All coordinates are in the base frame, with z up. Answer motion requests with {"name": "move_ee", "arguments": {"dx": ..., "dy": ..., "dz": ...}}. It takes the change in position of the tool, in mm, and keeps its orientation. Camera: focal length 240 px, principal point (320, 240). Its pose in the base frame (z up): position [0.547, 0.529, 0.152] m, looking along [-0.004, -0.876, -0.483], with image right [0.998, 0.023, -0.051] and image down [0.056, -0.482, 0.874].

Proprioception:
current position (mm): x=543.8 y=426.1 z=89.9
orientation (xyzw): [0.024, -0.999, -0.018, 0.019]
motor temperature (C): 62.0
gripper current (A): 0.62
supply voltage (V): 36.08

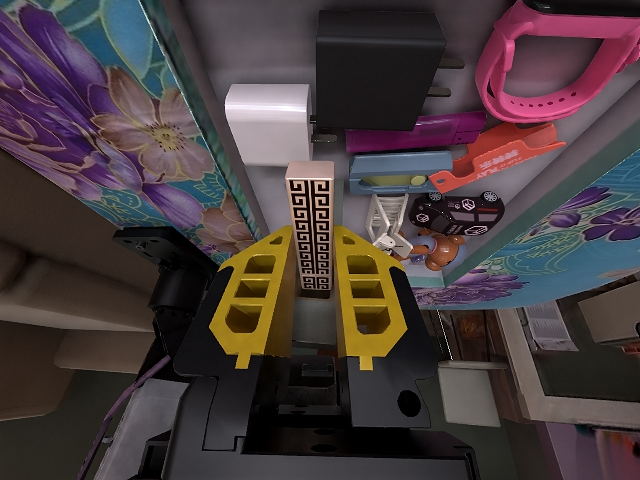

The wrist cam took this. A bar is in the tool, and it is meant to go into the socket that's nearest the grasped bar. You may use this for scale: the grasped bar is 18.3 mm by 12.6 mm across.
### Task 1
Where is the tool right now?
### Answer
x=543.8 y=426.1 z=89.9

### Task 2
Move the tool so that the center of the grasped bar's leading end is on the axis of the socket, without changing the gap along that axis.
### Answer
{"name": "move_ee", "arguments": {"dx": -1.9, "dy": -0.1, "dz": 1.9}}
